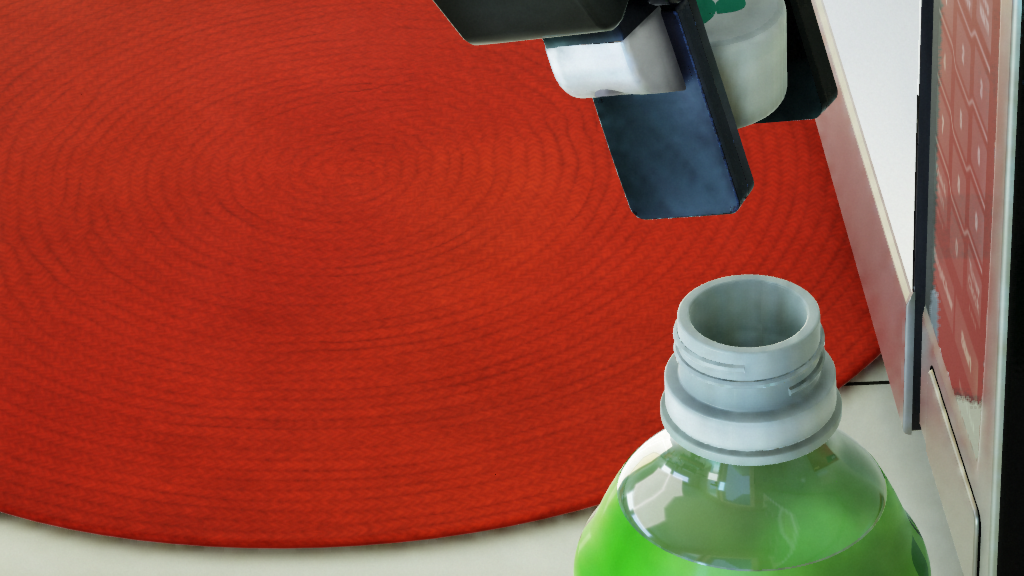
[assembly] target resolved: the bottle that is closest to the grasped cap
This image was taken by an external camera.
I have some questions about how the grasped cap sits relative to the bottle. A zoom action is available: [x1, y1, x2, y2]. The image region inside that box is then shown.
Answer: [410, 0, 950, 540]
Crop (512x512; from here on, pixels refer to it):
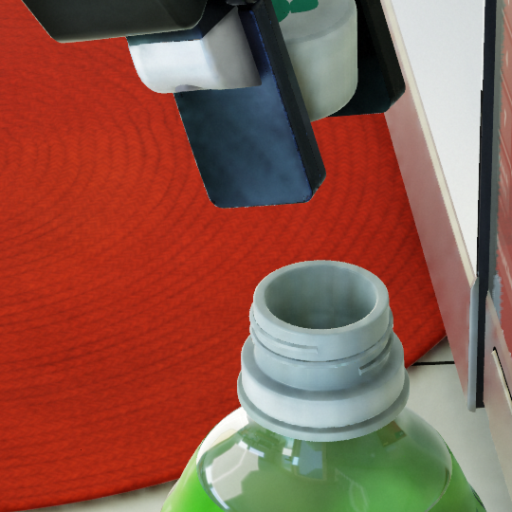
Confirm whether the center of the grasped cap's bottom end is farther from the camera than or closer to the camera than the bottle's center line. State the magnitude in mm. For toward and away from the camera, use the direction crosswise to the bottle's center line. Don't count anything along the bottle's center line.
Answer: Farther, 3 mm
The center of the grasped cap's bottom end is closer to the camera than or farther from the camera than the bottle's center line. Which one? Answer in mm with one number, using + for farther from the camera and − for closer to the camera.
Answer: 3
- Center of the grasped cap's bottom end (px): [274, 88]
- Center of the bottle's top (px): [321, 296]
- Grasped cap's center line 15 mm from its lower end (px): [273, 14]
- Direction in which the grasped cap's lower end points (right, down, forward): [0.04, 0.84, 0.55]
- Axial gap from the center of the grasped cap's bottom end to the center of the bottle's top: 43 mm
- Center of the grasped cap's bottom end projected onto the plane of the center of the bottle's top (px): [277, 288]
